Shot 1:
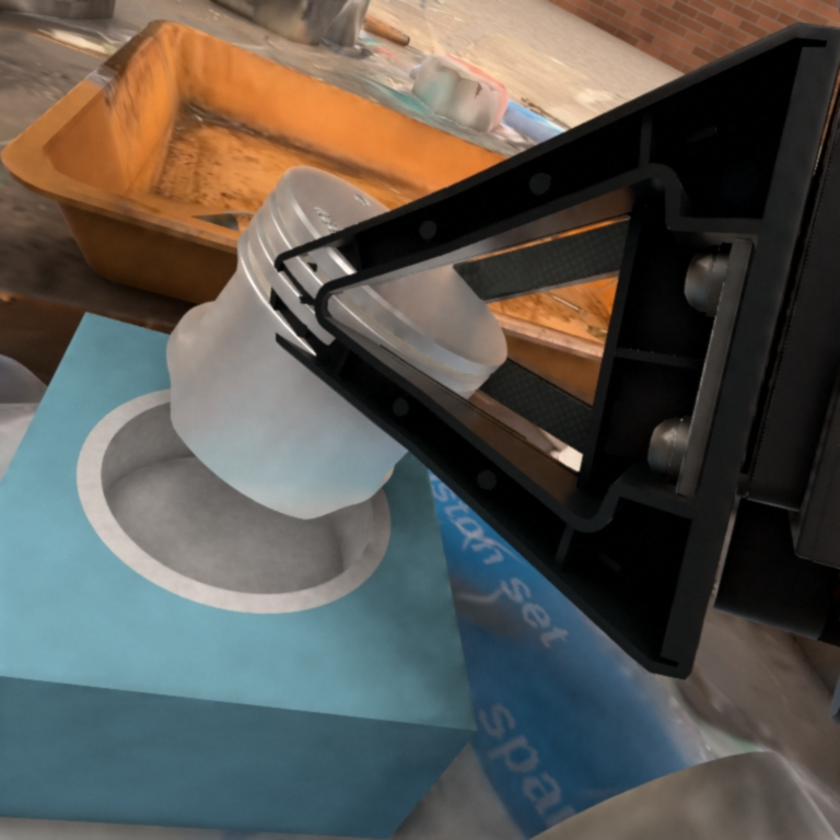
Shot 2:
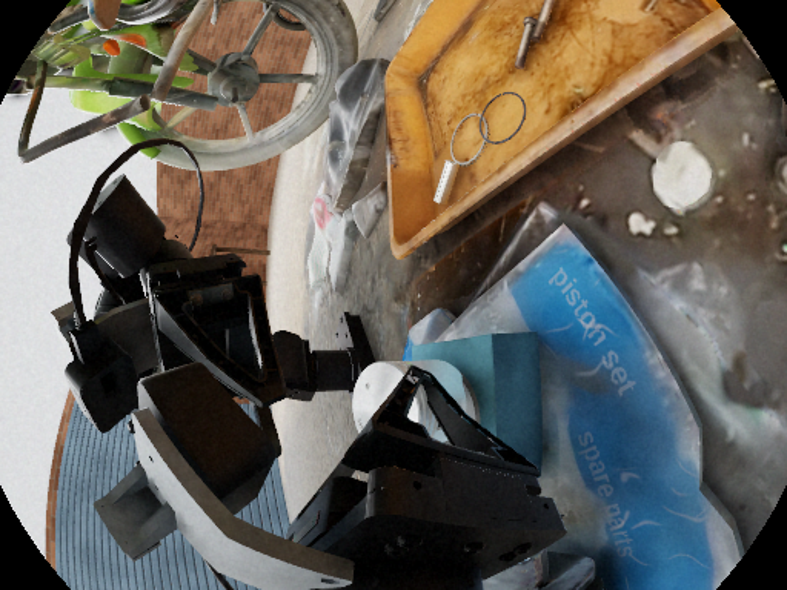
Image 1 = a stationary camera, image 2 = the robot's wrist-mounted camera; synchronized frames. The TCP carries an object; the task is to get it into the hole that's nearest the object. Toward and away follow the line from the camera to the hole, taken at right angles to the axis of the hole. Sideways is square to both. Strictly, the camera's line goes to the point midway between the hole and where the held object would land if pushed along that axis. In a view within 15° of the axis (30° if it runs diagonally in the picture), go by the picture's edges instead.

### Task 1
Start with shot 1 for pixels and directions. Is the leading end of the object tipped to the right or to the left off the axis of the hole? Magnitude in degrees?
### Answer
left, 16.5°

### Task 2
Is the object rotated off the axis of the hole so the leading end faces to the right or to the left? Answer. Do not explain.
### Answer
left

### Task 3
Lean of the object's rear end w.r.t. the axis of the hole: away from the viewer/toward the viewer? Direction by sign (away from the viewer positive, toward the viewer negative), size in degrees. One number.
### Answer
4.3

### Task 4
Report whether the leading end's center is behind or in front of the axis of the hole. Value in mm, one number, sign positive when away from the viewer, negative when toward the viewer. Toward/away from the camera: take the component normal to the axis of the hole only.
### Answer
10.3

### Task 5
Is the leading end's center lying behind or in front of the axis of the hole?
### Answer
behind

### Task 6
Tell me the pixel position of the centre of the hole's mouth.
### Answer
[246, 484]

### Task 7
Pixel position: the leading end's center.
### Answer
[271, 420]

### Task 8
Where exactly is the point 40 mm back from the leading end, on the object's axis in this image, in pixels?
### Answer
[385, 284]

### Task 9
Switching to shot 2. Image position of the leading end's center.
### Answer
[435, 401]

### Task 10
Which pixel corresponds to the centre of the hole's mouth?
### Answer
[447, 413]

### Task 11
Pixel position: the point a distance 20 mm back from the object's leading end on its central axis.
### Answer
[414, 405]

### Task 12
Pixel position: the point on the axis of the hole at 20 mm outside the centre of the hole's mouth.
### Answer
[421, 418]

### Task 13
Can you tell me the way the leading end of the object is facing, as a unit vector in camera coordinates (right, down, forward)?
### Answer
[0.72, 0.14, 0.68]

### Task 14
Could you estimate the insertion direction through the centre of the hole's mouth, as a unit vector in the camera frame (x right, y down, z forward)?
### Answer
[0.89, 0.05, 0.45]

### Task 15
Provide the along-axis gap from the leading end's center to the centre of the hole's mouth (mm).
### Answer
10.3 mm

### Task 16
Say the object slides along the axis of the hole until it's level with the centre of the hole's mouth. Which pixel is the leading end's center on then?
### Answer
[448, 399]

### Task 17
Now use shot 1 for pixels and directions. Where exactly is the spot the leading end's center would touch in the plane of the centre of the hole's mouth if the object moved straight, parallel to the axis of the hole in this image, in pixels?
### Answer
[258, 455]
